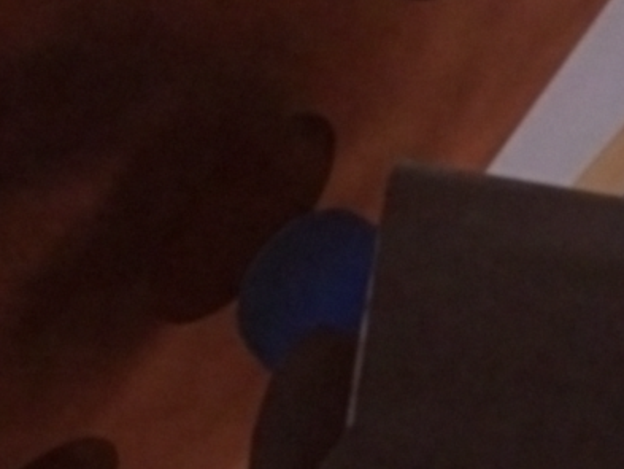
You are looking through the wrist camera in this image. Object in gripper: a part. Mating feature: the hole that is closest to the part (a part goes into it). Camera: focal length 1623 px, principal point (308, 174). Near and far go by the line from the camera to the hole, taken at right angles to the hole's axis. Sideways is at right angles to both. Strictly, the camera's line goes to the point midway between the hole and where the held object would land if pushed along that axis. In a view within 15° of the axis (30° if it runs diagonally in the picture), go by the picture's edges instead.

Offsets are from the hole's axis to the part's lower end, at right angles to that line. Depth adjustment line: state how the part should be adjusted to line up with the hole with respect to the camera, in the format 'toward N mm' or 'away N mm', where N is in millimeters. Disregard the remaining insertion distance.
toward 1.6 mm

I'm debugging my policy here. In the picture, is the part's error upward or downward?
Downward

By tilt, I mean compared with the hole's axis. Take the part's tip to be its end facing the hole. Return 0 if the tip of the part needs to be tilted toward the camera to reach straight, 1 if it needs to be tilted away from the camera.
0

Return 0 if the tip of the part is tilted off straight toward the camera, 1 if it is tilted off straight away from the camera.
1

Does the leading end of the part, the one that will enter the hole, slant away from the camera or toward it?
away
